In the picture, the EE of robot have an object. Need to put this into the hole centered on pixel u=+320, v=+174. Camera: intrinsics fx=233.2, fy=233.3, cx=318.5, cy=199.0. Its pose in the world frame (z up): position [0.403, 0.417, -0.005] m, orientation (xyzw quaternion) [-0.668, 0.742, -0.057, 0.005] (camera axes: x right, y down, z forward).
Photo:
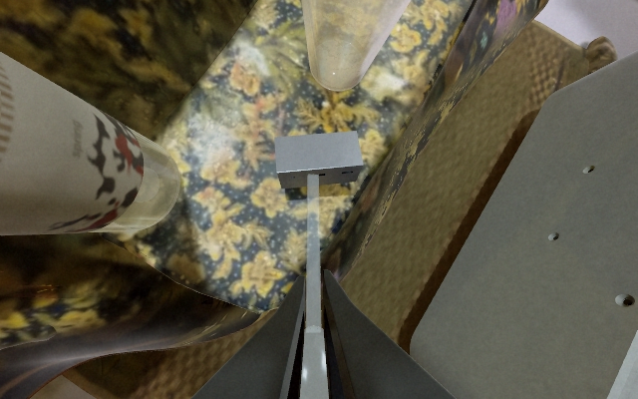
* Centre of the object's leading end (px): (313, 174)
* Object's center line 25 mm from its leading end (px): (313, 211)
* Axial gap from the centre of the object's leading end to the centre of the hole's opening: 2.9 mm
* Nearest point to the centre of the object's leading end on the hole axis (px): (320, 178)
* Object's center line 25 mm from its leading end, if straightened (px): (318, 213)
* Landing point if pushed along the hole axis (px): (312, 170)
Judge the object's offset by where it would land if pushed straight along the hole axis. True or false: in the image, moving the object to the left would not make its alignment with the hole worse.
False
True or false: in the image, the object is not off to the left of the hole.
False
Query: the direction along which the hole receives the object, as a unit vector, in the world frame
[0.97, 0.00, -0.26]
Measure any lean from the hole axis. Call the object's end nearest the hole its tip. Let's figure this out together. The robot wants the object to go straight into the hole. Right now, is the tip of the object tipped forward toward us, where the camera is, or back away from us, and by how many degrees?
Back away from us, 9 degrees.
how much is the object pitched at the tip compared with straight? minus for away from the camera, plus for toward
-9°
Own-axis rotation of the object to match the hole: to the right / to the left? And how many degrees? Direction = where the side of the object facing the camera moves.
Hard to tell from this view: somewhere between 43° left and 2° left. I'd look again from closer, or from another side.
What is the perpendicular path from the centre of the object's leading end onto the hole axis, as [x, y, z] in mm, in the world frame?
[-1.9, -5.1, -7.0]
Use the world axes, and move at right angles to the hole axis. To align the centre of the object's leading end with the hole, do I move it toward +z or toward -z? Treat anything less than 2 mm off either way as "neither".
-z
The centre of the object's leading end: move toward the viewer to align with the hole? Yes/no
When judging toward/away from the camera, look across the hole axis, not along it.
No
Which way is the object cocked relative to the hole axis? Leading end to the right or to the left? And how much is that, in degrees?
Right, 5°
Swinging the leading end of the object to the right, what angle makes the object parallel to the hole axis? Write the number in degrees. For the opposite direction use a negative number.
-5
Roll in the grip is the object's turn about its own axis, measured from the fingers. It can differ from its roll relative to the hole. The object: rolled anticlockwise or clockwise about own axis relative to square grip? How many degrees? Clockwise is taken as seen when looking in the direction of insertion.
Hard to tell from this view: somewhere between 16° clockwise and 26° anticlockwise. I'd look again from closer, or from another side.
